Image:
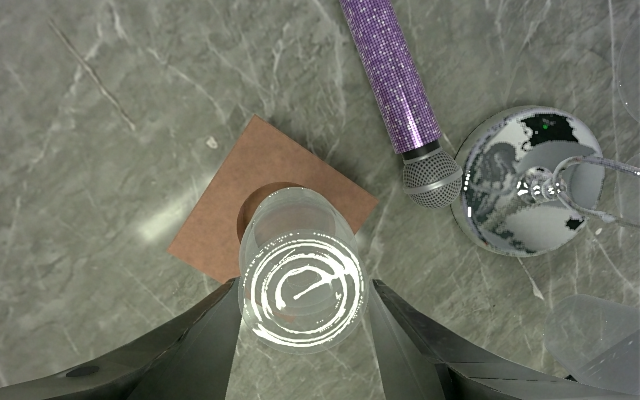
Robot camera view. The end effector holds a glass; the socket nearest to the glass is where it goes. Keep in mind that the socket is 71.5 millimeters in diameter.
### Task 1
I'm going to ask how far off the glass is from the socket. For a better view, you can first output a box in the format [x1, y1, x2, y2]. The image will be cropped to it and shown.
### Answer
[190, 140, 390, 340]
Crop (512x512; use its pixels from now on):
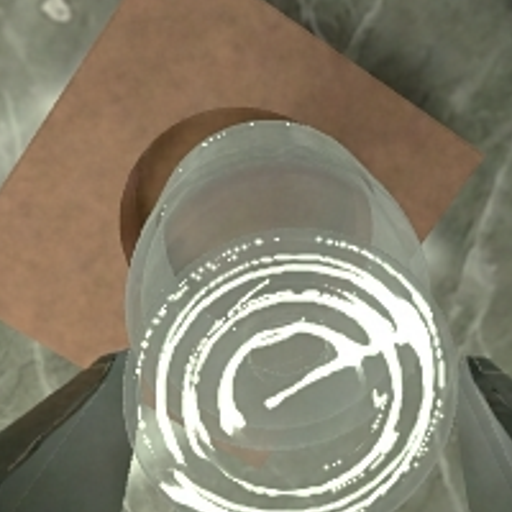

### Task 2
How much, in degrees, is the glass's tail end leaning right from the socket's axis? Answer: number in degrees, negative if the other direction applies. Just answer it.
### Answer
2.0

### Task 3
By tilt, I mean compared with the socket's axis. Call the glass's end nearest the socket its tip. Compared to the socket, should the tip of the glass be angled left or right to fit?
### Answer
Right.

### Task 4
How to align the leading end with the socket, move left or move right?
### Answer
Left

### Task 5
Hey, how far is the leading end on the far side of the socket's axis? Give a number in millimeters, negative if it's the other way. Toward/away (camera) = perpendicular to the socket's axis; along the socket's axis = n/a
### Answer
1.0

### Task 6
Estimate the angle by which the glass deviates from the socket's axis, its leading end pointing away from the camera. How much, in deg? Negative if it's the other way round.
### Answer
2.2

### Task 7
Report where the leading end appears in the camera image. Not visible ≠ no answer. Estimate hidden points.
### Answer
(269, 230)

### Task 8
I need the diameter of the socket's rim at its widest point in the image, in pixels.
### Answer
238

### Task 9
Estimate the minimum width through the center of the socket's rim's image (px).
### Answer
227

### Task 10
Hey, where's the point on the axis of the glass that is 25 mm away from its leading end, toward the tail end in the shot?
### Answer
(273, 252)

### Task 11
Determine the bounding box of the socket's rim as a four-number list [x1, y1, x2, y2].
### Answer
[119, 107, 356, 335]

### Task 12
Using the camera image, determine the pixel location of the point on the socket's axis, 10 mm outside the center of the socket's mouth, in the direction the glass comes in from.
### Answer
(238, 233)

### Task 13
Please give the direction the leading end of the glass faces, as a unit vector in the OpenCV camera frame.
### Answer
[-0.11, -0.14, 0.98]

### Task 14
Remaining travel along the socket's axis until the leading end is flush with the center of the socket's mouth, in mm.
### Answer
Can't tell exactly from this far: about 0 to 23 mm. A closer look would settle it.

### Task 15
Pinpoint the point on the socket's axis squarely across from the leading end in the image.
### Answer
(239, 225)

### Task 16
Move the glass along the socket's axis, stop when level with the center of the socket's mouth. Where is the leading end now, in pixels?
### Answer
(269, 229)
